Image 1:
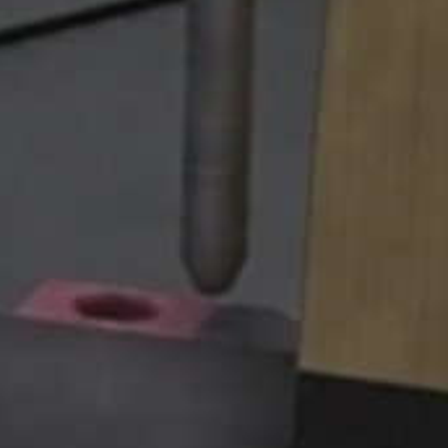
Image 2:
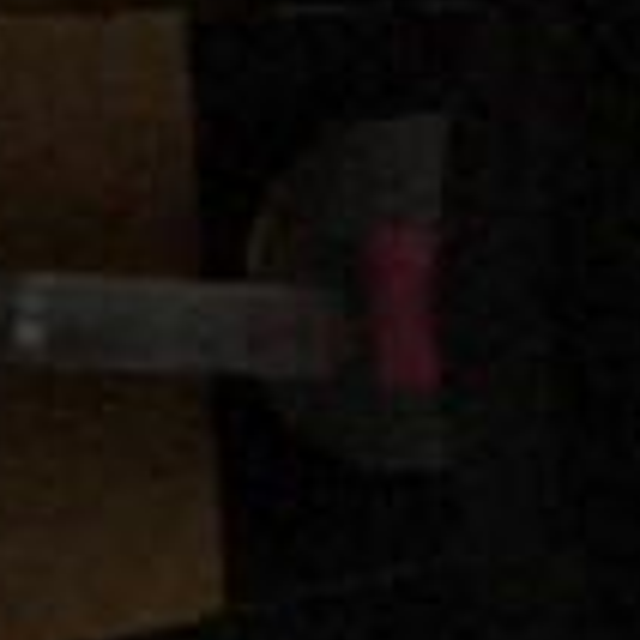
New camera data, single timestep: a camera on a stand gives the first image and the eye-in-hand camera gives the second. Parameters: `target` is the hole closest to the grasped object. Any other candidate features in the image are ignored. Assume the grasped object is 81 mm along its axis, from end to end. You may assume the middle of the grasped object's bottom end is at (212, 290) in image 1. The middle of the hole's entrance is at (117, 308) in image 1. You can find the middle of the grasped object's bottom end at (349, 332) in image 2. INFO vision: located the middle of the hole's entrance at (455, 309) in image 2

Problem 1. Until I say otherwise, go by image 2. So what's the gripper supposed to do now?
Tilt the grasped object's rear end 7 deg toward the bottom of the picture, pivoting on its leading end. Move the grasped object 1 mm toward the top of the picture and 8 mm to the near side. Then slide it straight in.

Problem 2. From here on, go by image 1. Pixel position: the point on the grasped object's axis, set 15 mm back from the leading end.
(217, 134)

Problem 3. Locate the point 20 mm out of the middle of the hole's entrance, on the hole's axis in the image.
(130, 91)

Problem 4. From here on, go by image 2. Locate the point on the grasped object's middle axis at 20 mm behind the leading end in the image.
(137, 323)

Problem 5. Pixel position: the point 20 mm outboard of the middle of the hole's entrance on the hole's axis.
(246, 338)

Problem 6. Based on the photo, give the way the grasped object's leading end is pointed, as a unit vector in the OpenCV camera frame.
[0.61, 0.01, 0.79]

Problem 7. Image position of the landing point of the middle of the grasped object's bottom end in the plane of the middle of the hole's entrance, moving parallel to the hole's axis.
(373, 328)

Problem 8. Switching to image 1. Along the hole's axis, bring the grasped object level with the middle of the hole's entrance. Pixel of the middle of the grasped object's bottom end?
(210, 315)
